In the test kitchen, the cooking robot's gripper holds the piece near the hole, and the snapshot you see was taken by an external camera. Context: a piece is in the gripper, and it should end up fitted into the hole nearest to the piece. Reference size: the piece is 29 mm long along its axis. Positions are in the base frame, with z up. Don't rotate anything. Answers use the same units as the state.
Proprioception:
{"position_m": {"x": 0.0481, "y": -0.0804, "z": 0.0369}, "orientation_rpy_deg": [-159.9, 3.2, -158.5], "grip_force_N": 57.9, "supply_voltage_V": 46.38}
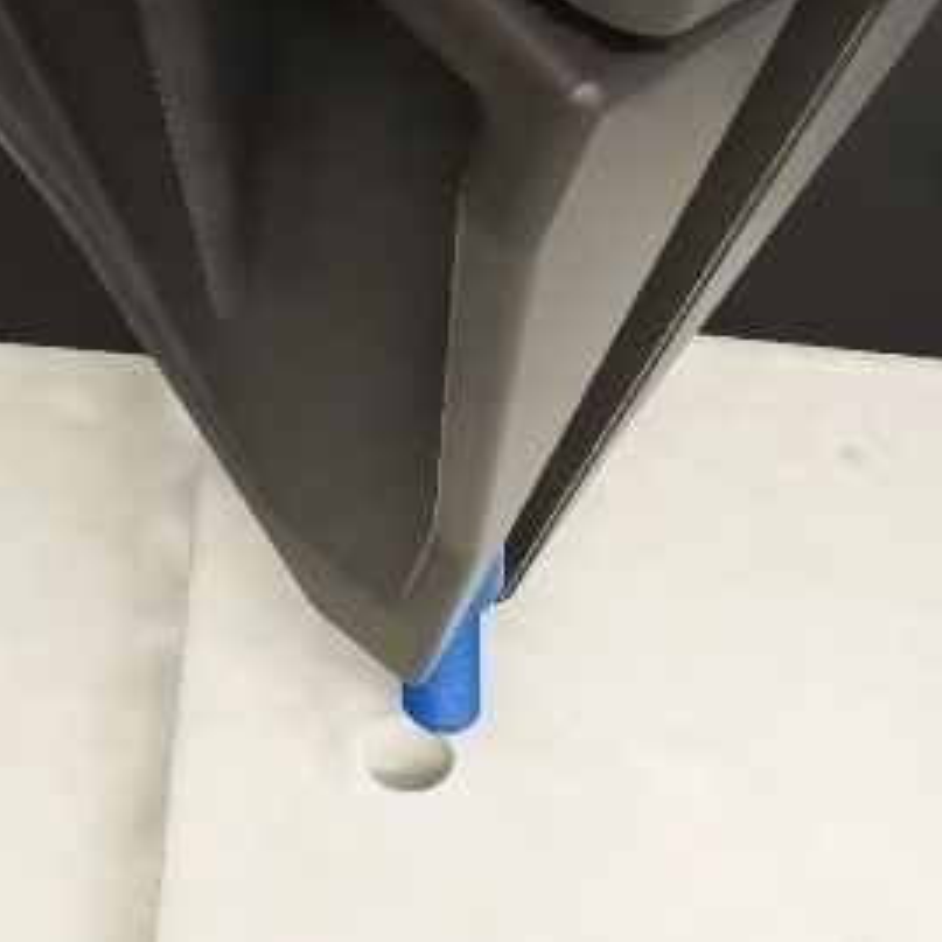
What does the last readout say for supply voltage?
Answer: 46.38 V
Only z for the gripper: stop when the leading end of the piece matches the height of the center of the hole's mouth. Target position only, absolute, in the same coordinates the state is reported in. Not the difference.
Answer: {"x": 0.0481, "y": -0.0804, "z": 0.0366}
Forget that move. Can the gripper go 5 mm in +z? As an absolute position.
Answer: {"x": 0.0481, "y": -0.0804, "z": 0.0419}
